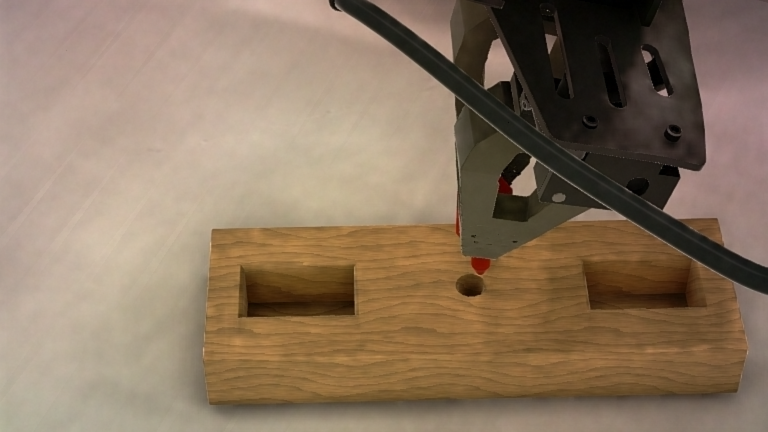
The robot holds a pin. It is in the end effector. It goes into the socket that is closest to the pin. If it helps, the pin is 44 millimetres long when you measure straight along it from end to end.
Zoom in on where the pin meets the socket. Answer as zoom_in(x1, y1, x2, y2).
zoom_in(440, 240, 540, 340)
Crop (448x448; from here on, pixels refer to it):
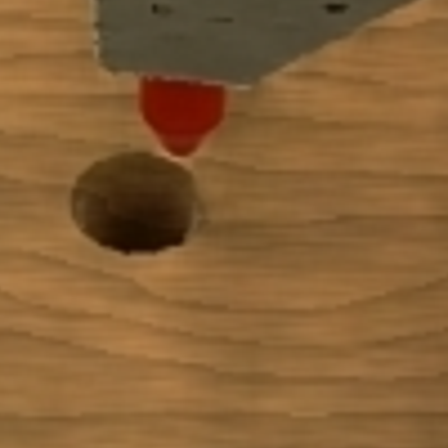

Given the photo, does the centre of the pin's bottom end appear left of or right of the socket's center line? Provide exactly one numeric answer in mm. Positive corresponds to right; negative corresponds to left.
+3.1

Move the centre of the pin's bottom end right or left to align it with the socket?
left

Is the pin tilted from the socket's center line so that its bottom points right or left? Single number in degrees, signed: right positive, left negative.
0
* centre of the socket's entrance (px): [138, 203]
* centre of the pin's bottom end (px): [179, 143]
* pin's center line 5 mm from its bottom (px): [182, 103]
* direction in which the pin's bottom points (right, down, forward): [0.01, 0.65, 0.76]
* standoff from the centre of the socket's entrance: 7.1 mm
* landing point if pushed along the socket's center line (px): [176, 202]
